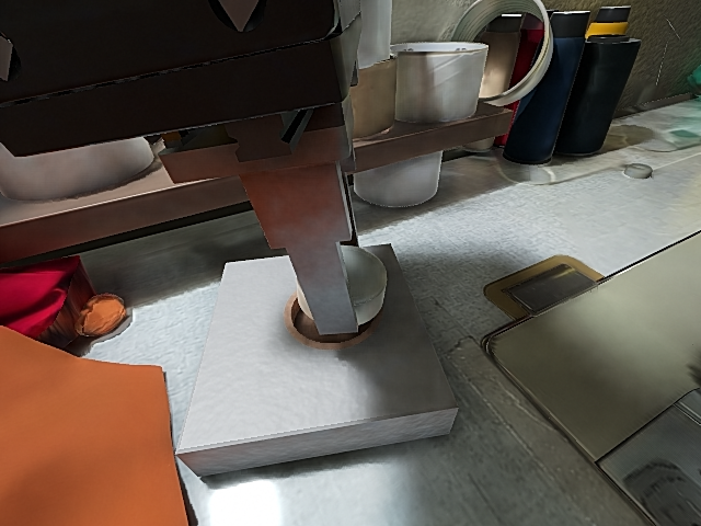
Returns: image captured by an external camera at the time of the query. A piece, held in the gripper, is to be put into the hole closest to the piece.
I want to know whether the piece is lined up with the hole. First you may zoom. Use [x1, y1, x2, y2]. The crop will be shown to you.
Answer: [260, 260, 440, 440]
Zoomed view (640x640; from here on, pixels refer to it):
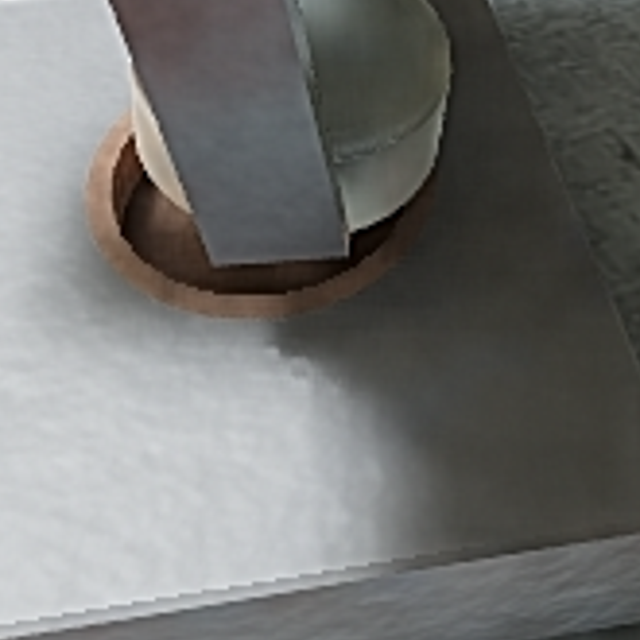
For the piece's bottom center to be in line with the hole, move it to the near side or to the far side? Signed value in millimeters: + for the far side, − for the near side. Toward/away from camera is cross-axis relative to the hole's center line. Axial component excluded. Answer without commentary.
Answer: 1
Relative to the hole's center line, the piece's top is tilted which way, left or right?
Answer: Right
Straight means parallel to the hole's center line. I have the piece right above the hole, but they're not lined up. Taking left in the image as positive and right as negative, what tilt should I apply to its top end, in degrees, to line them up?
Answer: 6°
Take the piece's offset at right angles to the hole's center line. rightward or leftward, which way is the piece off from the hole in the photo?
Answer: rightward
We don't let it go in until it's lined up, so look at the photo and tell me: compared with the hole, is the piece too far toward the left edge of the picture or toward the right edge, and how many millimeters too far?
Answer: Toward the right edge, 4 mm
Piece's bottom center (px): (287,125)
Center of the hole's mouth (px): (261,171)
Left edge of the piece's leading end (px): (134,130)
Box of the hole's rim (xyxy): [111, 70, 411, 296]
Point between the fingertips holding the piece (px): (292,95)
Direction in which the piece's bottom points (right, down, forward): [-0.06, 0.77, 0.63]
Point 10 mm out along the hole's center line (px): (255,121)
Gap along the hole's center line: 9 mm
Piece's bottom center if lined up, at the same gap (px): (256,126)
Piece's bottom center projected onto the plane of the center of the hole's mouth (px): (291,171)
